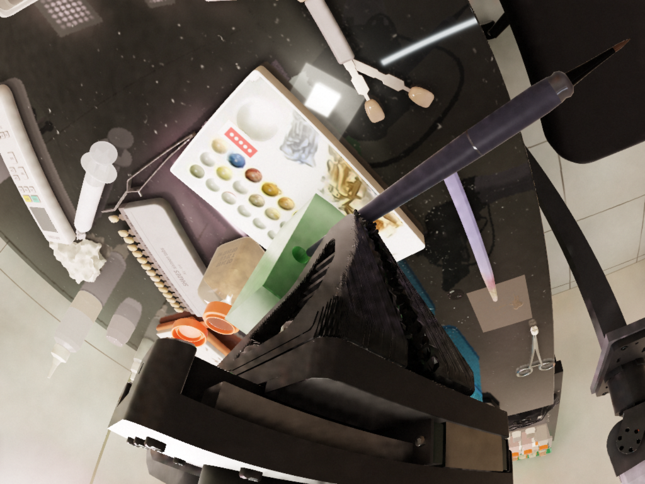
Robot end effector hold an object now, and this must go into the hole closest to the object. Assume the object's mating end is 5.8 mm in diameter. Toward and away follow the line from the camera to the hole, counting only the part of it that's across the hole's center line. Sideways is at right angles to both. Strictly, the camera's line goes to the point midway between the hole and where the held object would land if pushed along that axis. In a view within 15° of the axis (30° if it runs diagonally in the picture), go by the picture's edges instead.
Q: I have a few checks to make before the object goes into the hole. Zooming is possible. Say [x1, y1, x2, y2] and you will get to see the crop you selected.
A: [250, 210, 350, 310]
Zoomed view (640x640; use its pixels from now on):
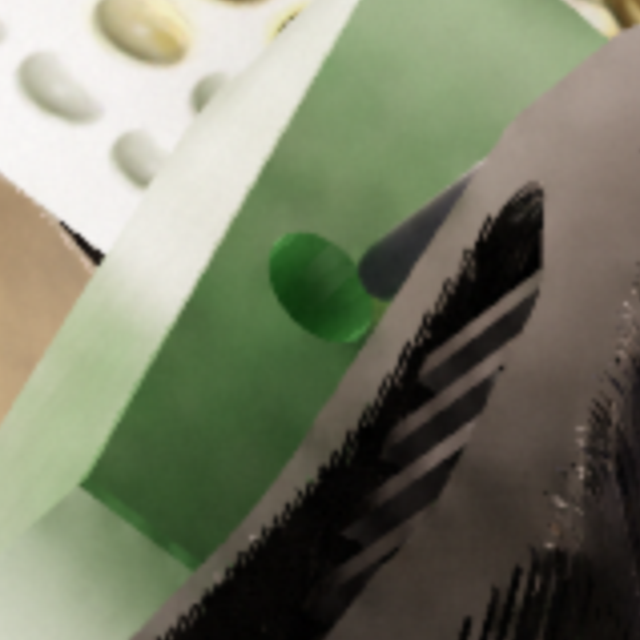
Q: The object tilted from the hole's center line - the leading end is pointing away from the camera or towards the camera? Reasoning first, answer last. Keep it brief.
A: Leading end at x=375, y=279
10 mm back along its center line: x=450, y=230
If it were straight, that would be at x=454, y=213
The difference has a component of 12.2 px towards the camera
At about 8.37 px/mm, that's 12.2 / 8.37 = 1.5 mm
Its tail end leans asin(1.5 / 10) = 9° that way, so its leading end points away from the camera
Answer: Away
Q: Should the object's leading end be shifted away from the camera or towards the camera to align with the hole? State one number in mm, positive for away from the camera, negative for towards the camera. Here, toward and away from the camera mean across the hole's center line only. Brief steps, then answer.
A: Leading end at x=375, y=279, hole at x=321, y=286
Gap along the axis ≈ 0.6 mm
Pushed straight in, it lands at x=371, y=283
Its miss has a component of 39.9 px away from the camera
Scale that way ≈ 8.66 px/mm
Offset = 39.9 / 8.66 = 4.6 mm
Answer: -4.6
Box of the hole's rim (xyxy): [268, 232, 372, 342]
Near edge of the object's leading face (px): x=357, y=294
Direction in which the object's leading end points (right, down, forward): [-0.58, 0.39, 0.72]
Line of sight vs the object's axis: 41°
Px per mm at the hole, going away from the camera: 8.9
